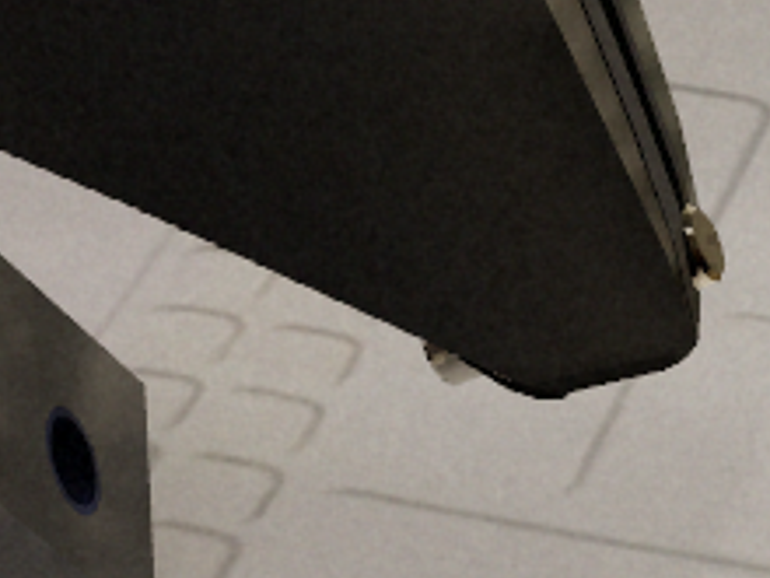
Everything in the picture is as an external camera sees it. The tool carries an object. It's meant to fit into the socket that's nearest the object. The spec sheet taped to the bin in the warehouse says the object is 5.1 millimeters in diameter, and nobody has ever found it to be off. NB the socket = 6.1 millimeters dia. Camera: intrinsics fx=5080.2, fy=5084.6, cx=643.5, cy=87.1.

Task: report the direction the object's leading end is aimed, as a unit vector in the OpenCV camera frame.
[-0.88, 0.36, 0.32]

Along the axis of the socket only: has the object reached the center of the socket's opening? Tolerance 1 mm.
No

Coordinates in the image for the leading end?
(437, 350)

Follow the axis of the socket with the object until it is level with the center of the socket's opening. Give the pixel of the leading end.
(72, 463)

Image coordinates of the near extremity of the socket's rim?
(54, 466)

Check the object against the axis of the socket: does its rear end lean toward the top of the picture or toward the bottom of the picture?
Up

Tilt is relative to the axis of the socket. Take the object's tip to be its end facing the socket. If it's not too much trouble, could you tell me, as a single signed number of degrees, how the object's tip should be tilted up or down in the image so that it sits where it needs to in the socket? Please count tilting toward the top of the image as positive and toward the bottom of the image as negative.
+4°

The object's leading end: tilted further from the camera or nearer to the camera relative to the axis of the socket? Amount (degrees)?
2 deg further

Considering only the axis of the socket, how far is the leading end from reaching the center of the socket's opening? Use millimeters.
26.2 mm

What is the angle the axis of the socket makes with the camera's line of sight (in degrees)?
66

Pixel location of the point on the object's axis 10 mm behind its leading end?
(575, 295)

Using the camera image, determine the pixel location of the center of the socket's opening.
(73, 460)

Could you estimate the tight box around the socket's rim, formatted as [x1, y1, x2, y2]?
[50, 415, 96, 506]
